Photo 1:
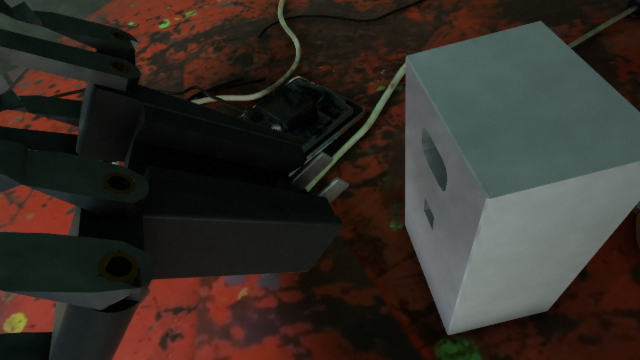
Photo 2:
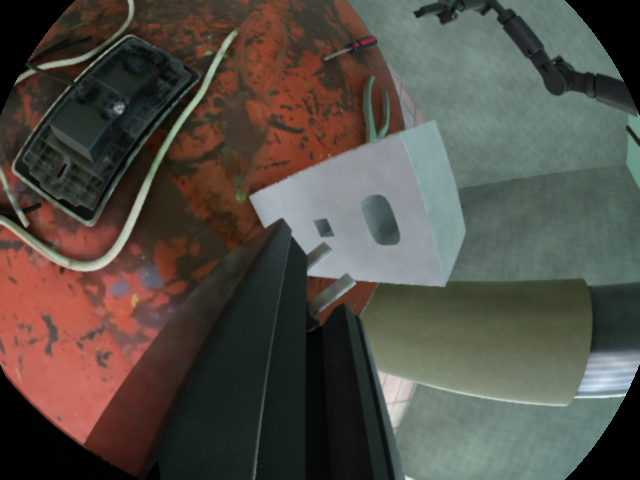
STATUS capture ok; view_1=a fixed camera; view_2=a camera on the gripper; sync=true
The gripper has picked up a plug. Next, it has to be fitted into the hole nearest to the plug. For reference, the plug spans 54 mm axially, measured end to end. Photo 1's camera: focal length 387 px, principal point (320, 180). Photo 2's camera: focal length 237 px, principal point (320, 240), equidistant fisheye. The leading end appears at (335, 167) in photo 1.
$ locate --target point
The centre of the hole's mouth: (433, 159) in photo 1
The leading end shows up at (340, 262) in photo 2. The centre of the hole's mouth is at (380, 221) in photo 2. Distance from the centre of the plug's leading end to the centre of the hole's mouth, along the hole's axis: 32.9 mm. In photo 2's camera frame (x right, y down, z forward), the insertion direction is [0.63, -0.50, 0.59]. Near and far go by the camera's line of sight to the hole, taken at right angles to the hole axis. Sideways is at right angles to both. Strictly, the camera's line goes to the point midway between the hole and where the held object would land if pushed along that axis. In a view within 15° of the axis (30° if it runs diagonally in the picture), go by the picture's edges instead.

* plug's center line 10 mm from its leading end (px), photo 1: (314, 187)
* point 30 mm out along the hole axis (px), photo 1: (347, 180)
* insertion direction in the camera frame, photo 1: [0.97, -0.25, -0.02]
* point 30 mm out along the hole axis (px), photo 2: (336, 263)
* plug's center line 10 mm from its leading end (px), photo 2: (313, 283)
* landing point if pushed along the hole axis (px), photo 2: (389, 214)
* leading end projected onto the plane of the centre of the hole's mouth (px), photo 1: (431, 143)
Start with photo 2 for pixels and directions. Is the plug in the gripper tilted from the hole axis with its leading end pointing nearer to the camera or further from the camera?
nearer
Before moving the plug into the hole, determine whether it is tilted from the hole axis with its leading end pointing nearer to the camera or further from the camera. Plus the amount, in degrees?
32° nearer
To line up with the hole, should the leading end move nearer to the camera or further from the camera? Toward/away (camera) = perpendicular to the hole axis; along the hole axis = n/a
further
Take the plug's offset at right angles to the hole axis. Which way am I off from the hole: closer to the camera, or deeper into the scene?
Closer to the camera.
